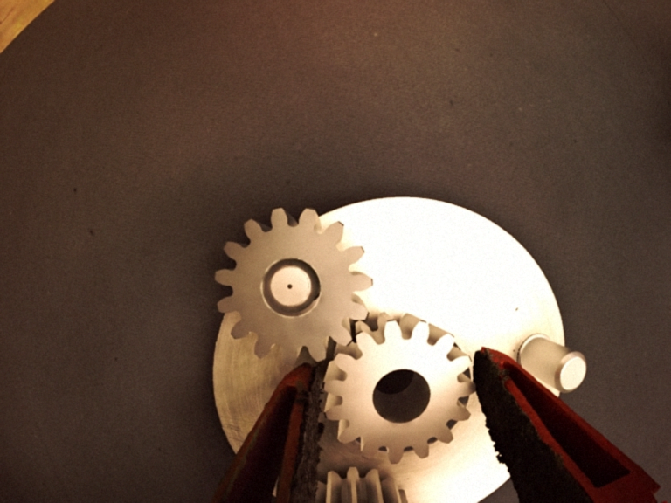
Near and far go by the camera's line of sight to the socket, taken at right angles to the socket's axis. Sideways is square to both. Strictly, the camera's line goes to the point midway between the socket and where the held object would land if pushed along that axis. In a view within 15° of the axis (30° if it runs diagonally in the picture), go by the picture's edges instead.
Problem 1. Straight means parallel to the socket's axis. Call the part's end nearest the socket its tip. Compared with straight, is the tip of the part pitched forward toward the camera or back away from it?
The tip is pitched back away from the camera.
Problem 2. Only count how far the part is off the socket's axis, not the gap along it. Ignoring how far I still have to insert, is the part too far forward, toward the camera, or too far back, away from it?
It's too far forward.
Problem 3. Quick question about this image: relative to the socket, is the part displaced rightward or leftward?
It's displaced leftward.
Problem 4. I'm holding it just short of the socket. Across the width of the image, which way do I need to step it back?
To the right.
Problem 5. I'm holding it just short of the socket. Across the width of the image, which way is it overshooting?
To the left.
